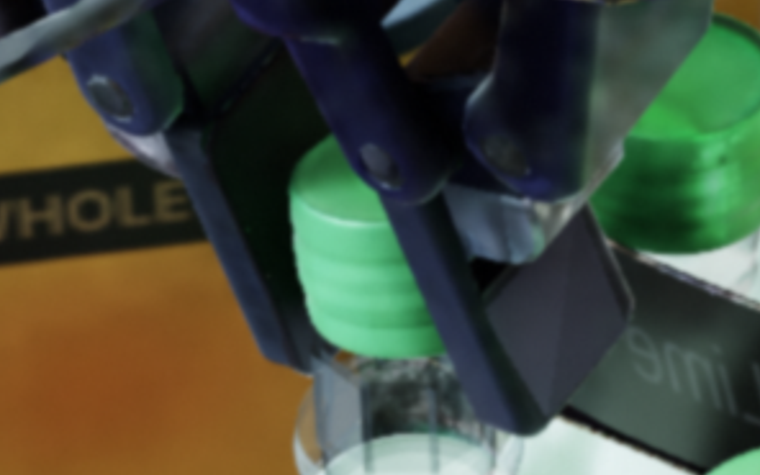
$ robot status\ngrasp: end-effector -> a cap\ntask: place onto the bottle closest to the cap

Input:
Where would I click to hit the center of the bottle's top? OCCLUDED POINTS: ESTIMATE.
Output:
(403, 329)

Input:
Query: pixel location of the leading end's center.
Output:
(424, 301)

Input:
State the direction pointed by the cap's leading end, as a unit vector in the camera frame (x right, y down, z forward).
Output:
[0.17, 0.83, 0.53]

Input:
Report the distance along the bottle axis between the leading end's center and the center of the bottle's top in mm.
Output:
3.0 mm

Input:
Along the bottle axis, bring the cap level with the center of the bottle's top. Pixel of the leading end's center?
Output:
(425, 322)

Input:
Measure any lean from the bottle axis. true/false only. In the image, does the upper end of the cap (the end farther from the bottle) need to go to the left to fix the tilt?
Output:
false

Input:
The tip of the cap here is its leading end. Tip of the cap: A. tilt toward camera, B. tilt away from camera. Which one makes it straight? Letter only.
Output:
B

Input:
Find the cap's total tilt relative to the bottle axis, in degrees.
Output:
12 degrees
